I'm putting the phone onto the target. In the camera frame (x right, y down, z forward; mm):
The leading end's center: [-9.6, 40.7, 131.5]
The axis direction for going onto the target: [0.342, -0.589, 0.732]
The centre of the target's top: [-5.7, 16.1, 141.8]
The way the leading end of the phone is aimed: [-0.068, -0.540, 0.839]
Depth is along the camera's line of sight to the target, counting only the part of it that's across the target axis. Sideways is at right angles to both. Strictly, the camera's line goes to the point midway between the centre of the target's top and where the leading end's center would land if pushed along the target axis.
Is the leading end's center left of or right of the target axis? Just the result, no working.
right
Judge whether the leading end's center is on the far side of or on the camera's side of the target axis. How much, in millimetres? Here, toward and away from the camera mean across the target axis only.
10.6 mm to the far side
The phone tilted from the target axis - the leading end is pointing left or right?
left
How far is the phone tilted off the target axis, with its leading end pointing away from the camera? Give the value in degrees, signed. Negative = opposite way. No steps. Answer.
14.3
